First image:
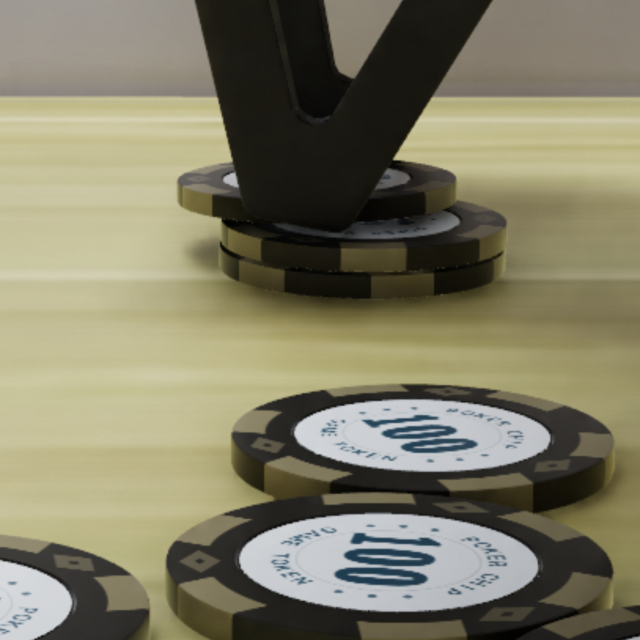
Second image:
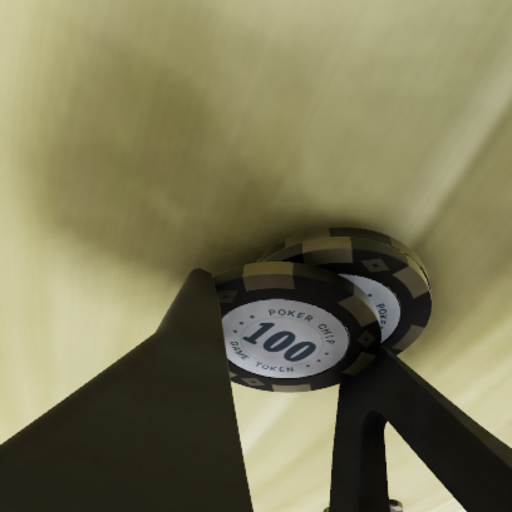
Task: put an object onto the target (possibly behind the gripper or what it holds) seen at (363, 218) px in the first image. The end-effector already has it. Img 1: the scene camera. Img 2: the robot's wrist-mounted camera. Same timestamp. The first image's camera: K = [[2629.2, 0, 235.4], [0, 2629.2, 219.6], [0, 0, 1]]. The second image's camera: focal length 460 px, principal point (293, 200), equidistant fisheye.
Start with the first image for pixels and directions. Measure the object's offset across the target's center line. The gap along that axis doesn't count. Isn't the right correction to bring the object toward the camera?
Yes

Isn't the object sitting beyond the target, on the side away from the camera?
Yes

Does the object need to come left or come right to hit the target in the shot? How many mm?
Right, 7 mm
